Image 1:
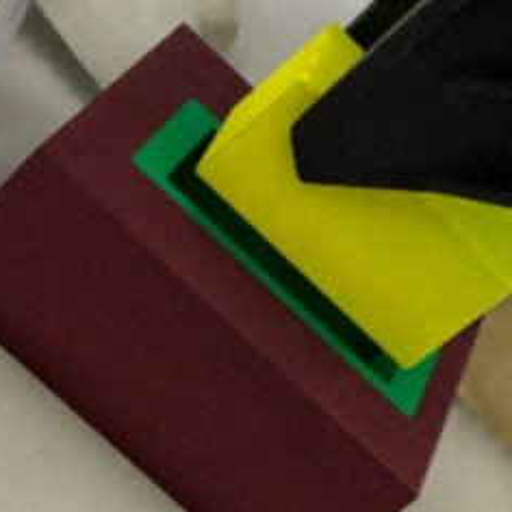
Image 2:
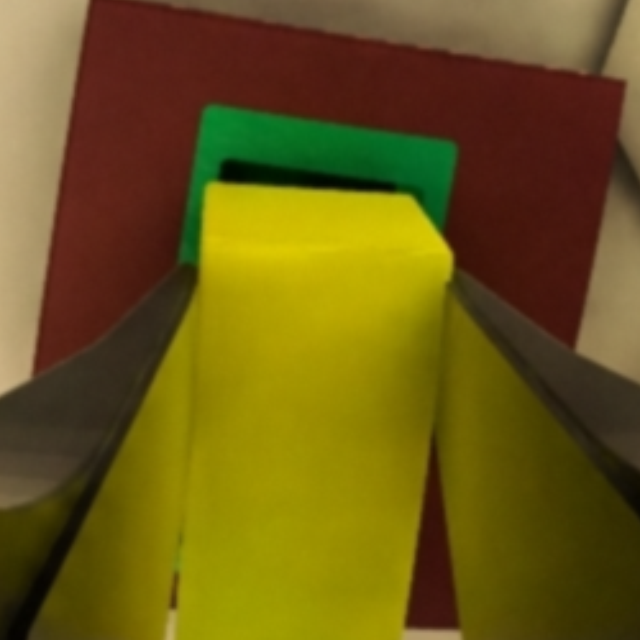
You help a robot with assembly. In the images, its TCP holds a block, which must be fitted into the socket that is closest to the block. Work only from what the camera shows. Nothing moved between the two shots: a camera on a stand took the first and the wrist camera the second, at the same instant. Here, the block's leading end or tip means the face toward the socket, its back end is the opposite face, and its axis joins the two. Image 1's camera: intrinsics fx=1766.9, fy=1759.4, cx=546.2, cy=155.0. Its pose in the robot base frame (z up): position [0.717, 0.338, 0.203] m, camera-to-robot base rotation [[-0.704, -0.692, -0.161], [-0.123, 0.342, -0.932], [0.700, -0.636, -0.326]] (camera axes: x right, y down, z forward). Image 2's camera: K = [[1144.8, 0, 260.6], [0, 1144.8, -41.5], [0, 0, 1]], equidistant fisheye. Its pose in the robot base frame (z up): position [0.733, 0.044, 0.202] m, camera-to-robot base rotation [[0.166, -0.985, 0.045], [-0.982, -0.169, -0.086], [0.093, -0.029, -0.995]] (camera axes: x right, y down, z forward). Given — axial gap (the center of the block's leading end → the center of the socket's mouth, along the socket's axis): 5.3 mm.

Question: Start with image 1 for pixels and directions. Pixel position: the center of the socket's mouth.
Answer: (298,253)
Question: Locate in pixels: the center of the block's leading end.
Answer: (317,239)
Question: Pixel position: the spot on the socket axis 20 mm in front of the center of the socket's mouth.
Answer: (363,191)
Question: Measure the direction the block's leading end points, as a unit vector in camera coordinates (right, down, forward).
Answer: [-0.73, 0.57, 0.36]
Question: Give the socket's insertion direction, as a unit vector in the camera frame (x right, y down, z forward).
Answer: [-0.70, 0.64, 0.33]
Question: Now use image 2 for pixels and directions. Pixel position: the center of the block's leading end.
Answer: (293,380)
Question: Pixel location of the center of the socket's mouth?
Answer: (290,366)
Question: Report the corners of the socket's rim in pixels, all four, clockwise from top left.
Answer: (221,157), (426,187), (353,549), (159,529)
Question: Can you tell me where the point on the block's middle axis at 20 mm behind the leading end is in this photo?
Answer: (302,437)
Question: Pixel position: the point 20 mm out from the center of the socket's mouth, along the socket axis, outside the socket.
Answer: (308,412)
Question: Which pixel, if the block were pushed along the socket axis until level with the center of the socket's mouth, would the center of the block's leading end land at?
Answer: (289,369)
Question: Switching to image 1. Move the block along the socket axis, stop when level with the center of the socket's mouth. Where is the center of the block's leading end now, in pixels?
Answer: (300,255)
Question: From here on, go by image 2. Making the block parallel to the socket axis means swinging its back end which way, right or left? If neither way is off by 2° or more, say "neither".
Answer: right
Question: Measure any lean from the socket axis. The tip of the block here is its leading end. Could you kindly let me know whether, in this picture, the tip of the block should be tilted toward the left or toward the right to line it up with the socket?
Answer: The tip should be tilted toward the left.
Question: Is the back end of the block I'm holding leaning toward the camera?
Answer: No.
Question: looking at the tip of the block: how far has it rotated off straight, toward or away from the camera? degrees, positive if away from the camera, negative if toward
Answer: -2°
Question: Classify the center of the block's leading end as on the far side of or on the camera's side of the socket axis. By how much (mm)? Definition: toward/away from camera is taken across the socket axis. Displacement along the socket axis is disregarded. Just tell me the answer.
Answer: 0.4 mm to the far side
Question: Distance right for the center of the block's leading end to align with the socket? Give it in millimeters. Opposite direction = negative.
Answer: +0.4
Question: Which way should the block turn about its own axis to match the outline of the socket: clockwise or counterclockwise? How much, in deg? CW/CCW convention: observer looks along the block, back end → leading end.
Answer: 5° clockwise
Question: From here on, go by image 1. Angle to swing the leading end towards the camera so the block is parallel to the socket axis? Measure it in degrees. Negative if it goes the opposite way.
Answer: +3
